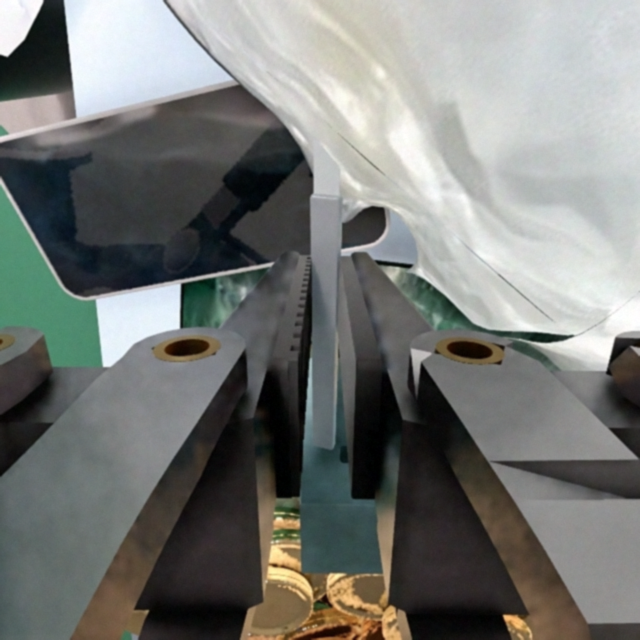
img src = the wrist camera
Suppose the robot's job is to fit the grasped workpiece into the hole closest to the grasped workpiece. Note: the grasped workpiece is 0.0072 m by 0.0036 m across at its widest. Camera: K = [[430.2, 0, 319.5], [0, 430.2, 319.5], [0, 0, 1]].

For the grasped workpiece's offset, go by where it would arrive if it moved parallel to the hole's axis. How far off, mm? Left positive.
10.7 mm
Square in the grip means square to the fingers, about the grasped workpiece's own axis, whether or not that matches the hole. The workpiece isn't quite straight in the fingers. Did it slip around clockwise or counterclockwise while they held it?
It slipped around clockwise, 17 degrees.
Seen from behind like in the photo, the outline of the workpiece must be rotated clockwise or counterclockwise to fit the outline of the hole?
counterclockwise
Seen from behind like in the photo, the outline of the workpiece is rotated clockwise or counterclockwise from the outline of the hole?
clockwise
